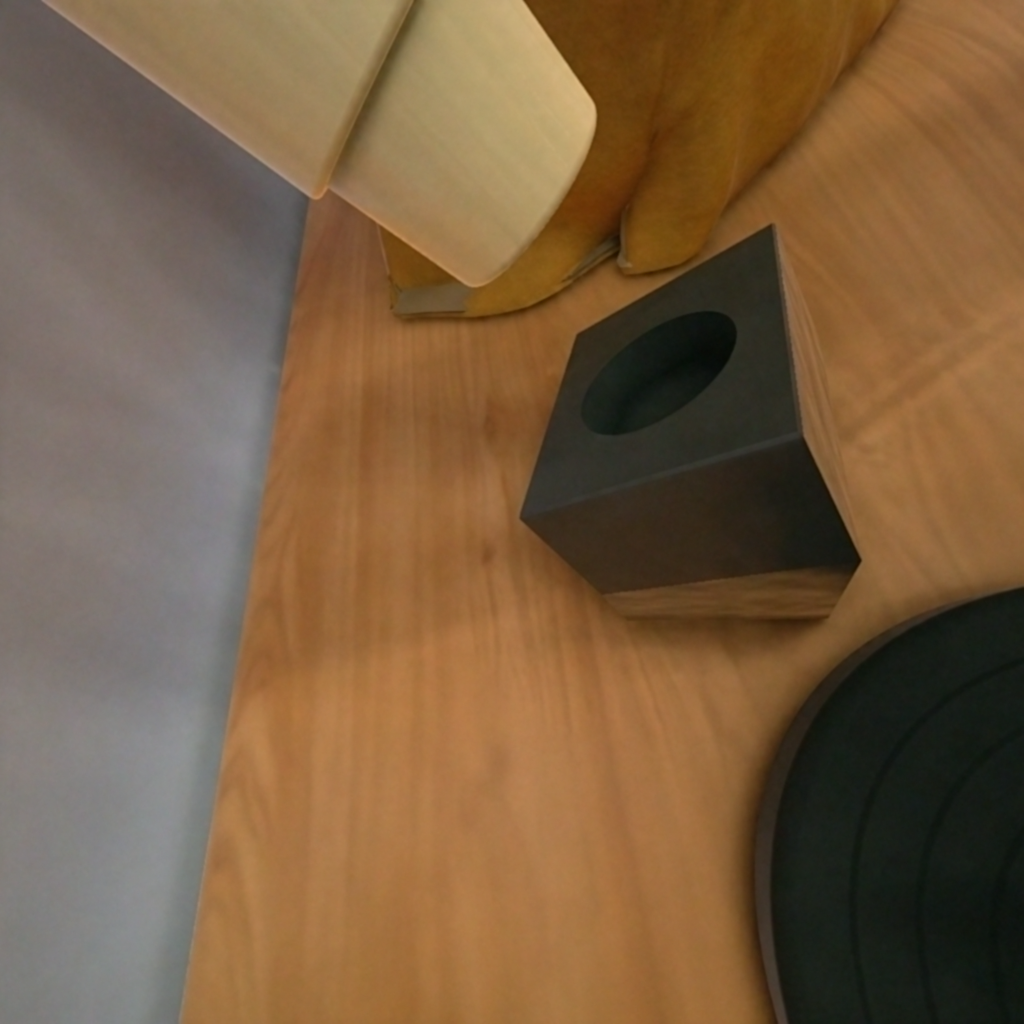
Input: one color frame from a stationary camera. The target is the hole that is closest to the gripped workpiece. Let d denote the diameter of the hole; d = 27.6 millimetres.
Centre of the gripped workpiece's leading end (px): (527, 204)
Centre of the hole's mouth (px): (650, 371)
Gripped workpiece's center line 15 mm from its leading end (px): (429, 108)
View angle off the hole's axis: 61 degrees
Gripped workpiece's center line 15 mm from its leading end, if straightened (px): (446, 84)
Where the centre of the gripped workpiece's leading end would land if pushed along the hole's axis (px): (645, 381)
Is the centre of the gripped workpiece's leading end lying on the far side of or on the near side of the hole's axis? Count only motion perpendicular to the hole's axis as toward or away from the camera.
Near side
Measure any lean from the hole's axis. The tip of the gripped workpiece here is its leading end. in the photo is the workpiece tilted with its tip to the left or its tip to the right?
right
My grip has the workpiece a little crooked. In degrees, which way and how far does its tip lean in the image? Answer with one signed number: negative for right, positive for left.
-11°
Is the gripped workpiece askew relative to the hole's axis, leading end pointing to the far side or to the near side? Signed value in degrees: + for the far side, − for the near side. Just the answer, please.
7
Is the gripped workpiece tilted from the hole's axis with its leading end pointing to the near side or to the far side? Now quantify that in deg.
Far side, 7 degrees
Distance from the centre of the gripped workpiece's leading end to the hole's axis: 2.1 mm
